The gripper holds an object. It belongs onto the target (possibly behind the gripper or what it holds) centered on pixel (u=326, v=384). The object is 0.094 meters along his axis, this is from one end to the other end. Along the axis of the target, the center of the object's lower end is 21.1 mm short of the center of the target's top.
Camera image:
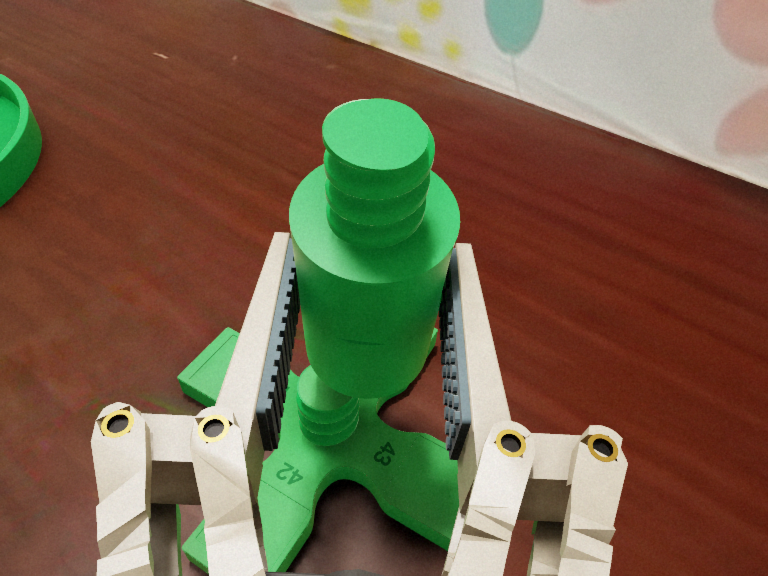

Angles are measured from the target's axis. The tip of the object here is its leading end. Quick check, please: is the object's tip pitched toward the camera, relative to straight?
No
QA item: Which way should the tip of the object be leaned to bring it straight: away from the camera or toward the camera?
The tip should be leaned 9° toward the camera.
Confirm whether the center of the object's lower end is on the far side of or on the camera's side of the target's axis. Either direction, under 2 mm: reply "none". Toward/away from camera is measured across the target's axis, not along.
far side
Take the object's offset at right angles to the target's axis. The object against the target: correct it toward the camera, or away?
toward the camera
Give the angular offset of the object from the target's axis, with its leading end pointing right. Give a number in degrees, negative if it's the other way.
0
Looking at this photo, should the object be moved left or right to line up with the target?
It should be moved left.
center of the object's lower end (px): (367,341)
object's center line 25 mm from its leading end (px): (369,302)
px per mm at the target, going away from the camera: 2.3
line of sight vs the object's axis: 28°
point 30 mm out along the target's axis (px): (324,333)
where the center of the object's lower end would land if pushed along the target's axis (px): (365,375)
